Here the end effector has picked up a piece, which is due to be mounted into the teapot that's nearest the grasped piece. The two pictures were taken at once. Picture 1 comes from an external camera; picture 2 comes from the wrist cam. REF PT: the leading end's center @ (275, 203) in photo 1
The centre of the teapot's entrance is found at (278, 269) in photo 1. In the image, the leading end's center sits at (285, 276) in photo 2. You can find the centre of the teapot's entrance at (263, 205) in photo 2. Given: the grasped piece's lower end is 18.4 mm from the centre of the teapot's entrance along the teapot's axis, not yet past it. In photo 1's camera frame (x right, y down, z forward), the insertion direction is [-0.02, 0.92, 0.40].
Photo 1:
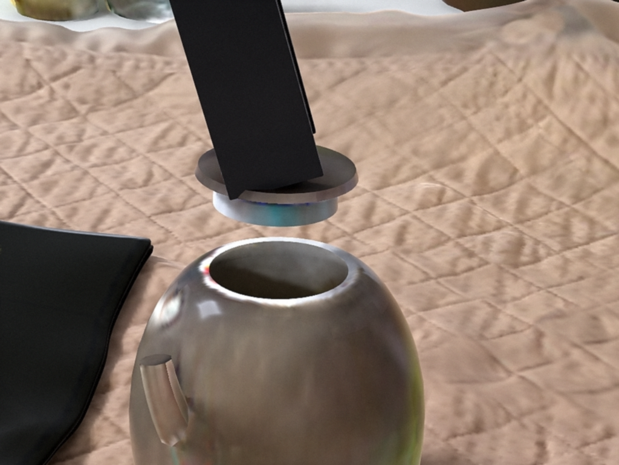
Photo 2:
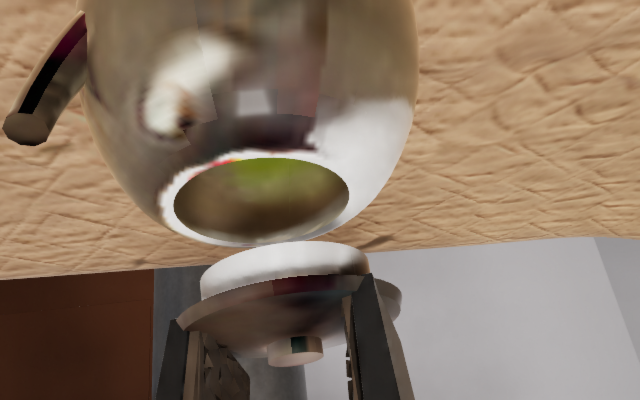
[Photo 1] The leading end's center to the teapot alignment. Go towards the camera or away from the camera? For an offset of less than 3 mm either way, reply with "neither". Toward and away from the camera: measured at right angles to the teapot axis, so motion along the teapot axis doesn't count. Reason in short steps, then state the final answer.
Photo 1: leading end at (275, 203), teapot at (278, 269)
Photo 2: leading end at (285, 276), teapot at (263, 205)
Let g be the gap along the axis, d the offset away from photo 1's camera, and s the offset to the right in photo 1
s ≈ -1.1 mm
In photo 1 it looks 18.4 mm out along the axis: 0.91 g + 0.42 d = 18.4
In photo 2 it looks 3.6 mm across the axis (right is positive): 0.96 d + 0.28 s = 3.6
Solving: g = 18.3 mm, d = 4.1 mm
Answer: Towards

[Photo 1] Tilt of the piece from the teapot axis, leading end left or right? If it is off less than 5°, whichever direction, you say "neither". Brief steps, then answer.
Leading end at (275, 203)
10 mm back along its center line: (276, 170)
If it were straight, that would be at (275, 170)
The difference has a component of 1.2 px right
At about 3.59 px/mm, that's 1.2 / 3.59 = 0.3 mm
Its tail end leans asin(0.3 / 10) = 2° that way, so its leading end points left
Answer: neither

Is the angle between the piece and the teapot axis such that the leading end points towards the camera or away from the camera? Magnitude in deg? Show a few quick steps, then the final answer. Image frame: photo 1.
Leading end at (275, 203)
10 mm back along its center line: (276, 170)
If it were straight, that would be at (275, 170)
The difference has a component of 0.3 px away from the camera
At about 1.31 px/mm, that's 0.3 / 1.31 = 0.2 mm
Its tail end leans asin(0.2 / 10) = 1° that way, so its leading end points towards the camera
Answer: 1° towards
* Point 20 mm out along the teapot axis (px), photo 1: (279, 203)
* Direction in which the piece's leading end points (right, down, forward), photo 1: [-0.05, 0.93, 0.37]
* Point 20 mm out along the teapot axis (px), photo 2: (269, 288)
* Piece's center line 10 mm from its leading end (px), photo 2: (291, 322)
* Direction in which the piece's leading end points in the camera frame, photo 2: [-0.15, -0.88, 0.45]
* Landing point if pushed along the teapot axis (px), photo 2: (278, 199)
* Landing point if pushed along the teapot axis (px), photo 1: (274, 263)

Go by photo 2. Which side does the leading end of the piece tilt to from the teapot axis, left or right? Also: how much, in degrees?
2° left

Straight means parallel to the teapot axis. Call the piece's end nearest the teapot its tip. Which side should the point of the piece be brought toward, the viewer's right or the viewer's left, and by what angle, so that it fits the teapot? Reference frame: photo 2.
The viewer's right, 2°

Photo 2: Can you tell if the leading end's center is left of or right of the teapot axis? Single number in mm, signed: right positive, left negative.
3.6
